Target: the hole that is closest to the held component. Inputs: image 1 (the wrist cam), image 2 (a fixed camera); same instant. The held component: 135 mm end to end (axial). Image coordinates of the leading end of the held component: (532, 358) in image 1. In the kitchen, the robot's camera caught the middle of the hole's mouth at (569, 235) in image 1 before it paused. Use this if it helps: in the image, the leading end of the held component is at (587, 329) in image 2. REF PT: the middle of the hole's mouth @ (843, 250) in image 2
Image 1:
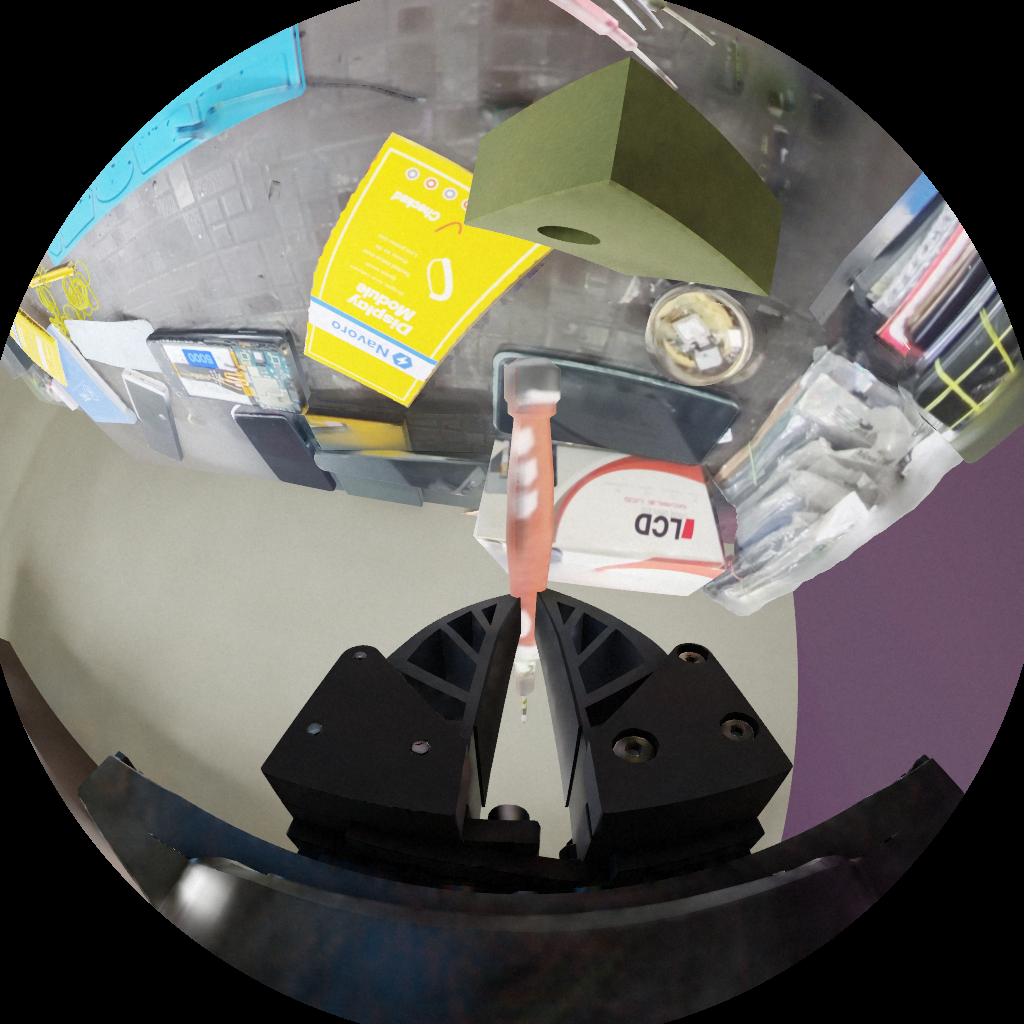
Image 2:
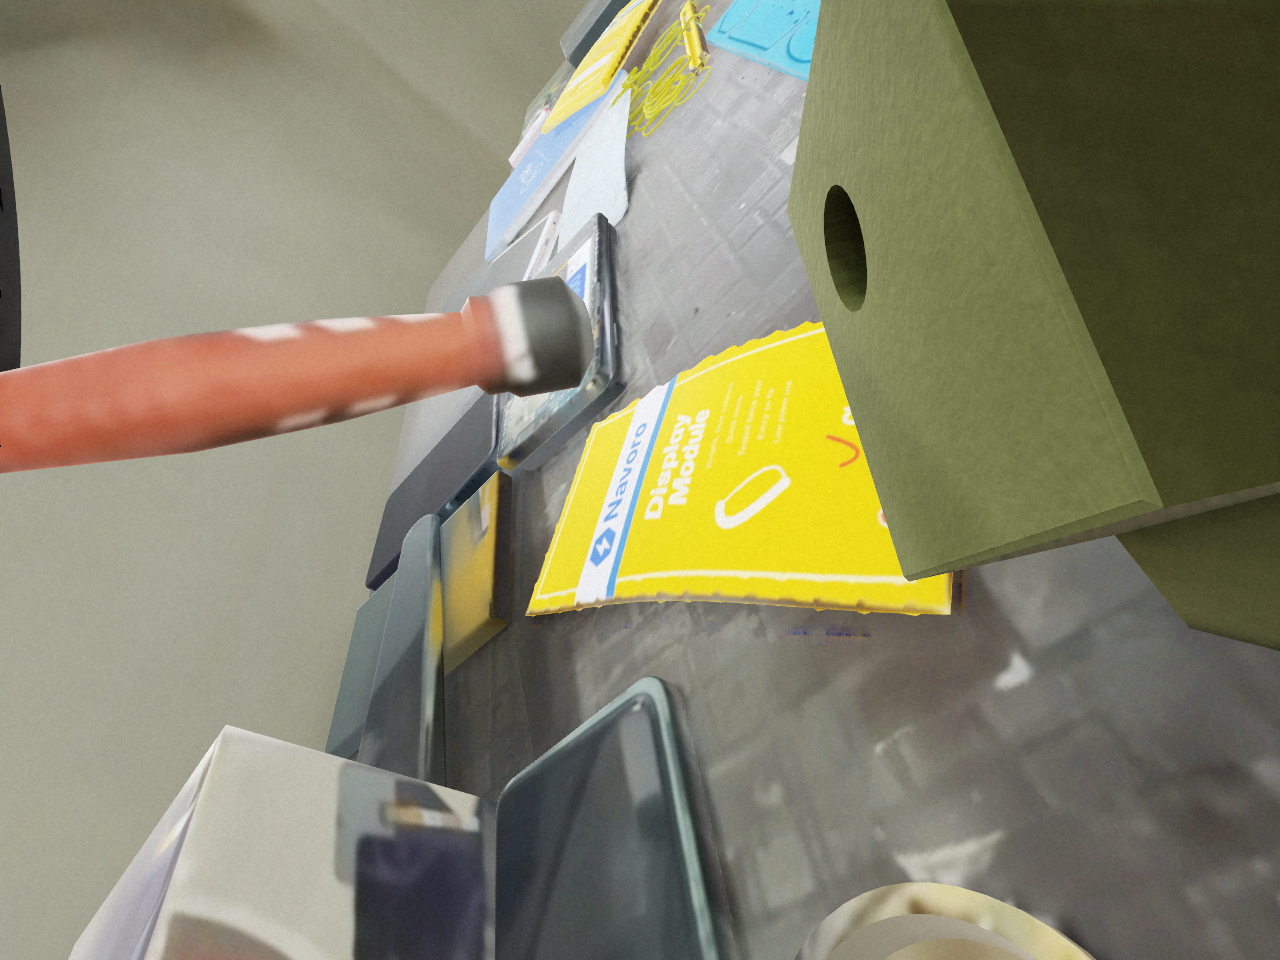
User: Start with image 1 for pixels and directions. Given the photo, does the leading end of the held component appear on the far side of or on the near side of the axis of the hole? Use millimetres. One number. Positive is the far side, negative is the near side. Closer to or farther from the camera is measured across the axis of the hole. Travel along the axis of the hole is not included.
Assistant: 4

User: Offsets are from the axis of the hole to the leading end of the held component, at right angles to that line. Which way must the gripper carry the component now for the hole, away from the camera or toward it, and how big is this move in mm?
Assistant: Toward the camera, 4 mm.

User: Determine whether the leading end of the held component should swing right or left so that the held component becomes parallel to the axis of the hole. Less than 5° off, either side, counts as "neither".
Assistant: right

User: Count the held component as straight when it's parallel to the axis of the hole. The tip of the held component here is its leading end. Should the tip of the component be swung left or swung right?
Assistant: It should be swung right.

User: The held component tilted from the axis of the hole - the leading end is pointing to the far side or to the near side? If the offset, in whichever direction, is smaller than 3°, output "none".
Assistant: far side

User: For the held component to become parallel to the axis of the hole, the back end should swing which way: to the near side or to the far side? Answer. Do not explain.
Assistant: far side

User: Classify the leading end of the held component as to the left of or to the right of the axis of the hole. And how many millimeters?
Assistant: left, 3 mm

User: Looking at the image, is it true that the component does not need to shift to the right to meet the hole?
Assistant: No

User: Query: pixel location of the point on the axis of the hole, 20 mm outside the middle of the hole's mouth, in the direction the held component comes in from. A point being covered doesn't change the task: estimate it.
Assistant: (555, 307)

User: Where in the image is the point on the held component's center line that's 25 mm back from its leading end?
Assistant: (531, 449)

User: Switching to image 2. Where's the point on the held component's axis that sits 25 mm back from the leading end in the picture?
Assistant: (400, 359)

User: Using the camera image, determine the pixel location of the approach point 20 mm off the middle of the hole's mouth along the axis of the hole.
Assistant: (690, 289)

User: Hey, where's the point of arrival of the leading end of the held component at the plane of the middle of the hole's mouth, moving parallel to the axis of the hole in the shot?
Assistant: (835, 266)

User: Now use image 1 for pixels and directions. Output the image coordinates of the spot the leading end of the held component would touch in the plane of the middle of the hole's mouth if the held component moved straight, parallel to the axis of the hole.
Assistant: (555, 236)
